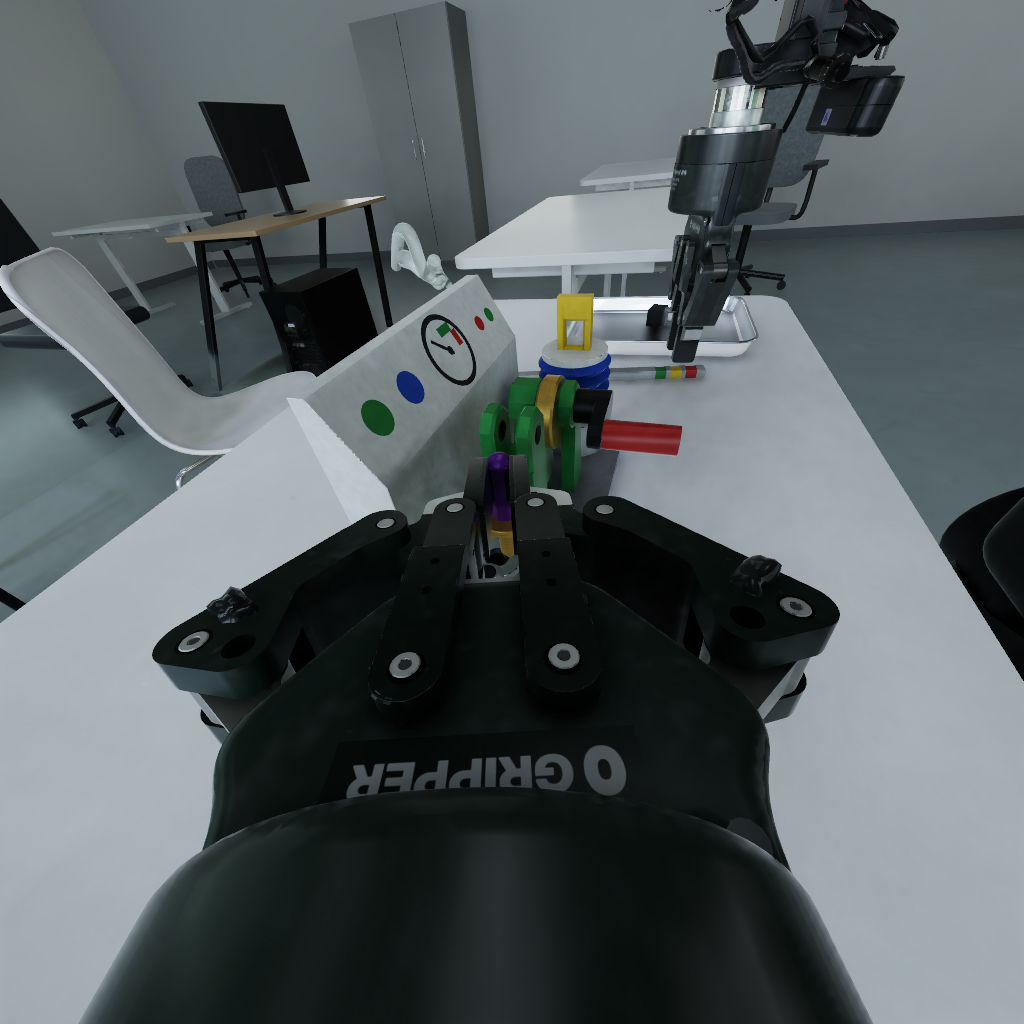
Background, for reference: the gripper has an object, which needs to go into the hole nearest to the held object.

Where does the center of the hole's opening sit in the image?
(497,556)
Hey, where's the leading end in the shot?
(509,552)
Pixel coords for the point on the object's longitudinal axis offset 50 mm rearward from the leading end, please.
(500,471)
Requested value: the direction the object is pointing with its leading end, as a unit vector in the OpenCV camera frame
[0.07, 0.71, 0.70]
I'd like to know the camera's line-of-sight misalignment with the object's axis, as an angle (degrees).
39.4°
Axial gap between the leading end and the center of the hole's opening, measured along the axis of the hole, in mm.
11.4 mm
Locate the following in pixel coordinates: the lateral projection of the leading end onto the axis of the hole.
(494,542)
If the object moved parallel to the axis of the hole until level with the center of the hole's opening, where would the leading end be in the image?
(511,567)
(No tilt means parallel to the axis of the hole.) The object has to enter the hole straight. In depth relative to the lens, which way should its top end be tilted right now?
Away from the lens
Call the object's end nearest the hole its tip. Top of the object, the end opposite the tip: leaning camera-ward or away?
Camera-ward
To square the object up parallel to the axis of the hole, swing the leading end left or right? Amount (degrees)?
right, 0.9°
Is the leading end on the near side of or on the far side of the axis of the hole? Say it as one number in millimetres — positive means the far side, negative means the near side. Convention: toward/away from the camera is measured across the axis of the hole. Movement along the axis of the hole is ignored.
-8.7
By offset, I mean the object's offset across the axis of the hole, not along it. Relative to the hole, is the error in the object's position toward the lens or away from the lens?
Toward the lens
